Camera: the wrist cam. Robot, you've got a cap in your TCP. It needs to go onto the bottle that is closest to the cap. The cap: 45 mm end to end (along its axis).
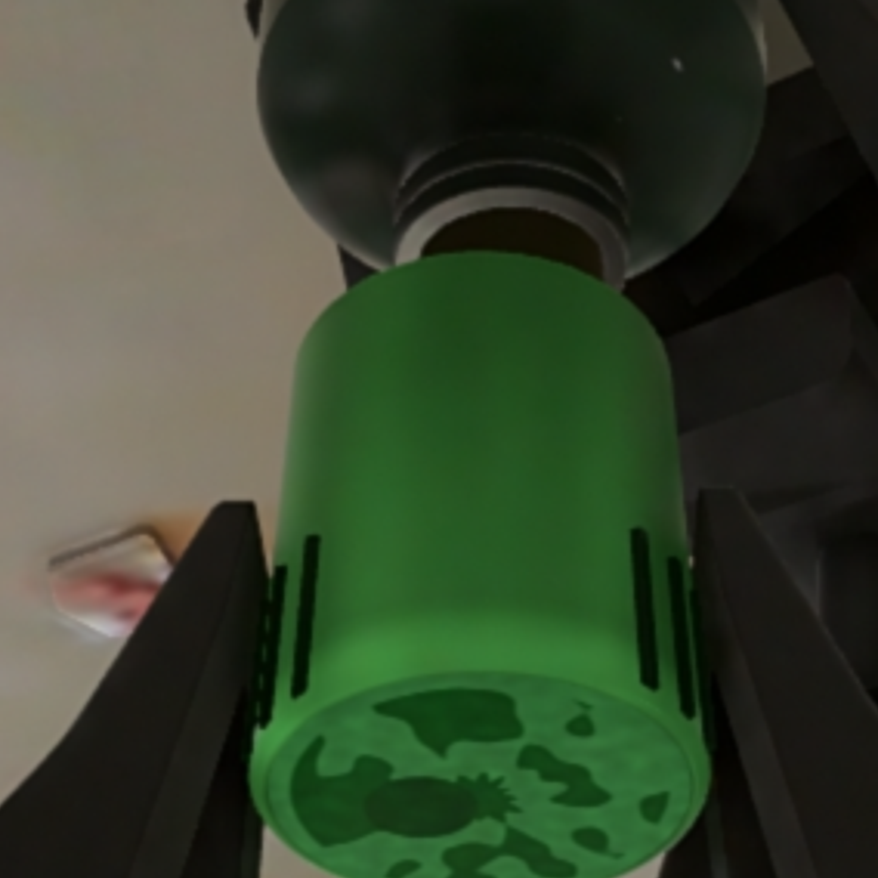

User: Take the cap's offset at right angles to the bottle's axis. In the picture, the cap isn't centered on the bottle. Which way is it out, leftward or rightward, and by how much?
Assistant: Leftward, 3 mm
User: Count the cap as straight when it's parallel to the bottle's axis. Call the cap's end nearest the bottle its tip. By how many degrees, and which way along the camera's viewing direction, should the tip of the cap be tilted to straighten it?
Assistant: 5.0° toward the camera
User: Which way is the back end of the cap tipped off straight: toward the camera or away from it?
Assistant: The back end is tipped toward the camera.
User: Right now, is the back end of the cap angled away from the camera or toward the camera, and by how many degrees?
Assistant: Toward the camera, 5.0 degrees
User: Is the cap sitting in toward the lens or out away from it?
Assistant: in
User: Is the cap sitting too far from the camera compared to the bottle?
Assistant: No
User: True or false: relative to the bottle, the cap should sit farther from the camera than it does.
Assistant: True
